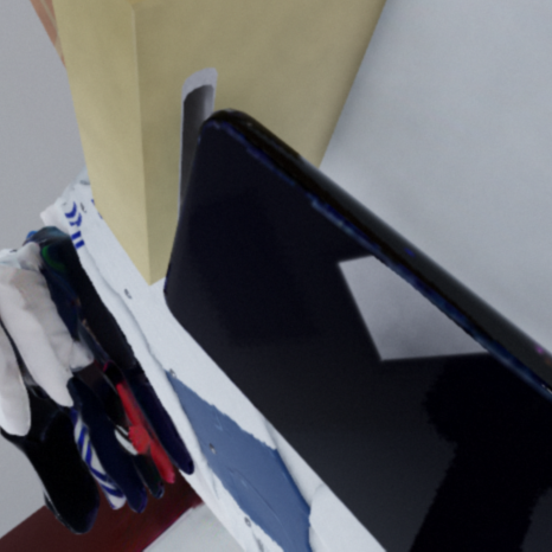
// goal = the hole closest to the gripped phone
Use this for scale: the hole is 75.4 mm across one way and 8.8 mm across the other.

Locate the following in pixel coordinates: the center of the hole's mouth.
(193, 177)

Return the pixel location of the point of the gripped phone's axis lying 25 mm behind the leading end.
(252, 277)

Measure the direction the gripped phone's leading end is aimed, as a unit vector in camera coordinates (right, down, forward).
[-0.71, -0.59, 0.38]

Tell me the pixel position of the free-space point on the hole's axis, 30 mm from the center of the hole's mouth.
(253, 252)

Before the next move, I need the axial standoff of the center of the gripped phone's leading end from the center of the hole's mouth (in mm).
14.7

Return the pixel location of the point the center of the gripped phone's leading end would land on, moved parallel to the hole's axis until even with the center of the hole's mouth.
(155, 173)

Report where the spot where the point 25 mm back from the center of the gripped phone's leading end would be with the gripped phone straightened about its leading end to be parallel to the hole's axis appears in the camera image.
(243, 287)

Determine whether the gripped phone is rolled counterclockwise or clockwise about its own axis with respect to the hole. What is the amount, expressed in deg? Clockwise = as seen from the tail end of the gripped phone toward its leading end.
13° clockwise

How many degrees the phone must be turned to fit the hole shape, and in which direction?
13° counterclockwise

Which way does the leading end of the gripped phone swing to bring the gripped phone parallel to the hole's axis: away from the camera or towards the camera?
towards

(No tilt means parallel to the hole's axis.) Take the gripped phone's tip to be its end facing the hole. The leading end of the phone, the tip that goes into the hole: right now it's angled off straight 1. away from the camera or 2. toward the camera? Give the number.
1

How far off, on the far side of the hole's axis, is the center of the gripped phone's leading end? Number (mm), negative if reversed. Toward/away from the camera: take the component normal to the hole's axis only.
-15.0

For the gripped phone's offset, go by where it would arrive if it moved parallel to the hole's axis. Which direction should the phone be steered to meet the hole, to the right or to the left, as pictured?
It should be steered to the right.

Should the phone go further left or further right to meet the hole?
right

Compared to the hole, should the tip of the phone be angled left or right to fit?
Right.

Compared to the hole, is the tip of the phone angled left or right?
Left.

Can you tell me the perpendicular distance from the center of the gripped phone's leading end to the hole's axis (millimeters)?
16.9
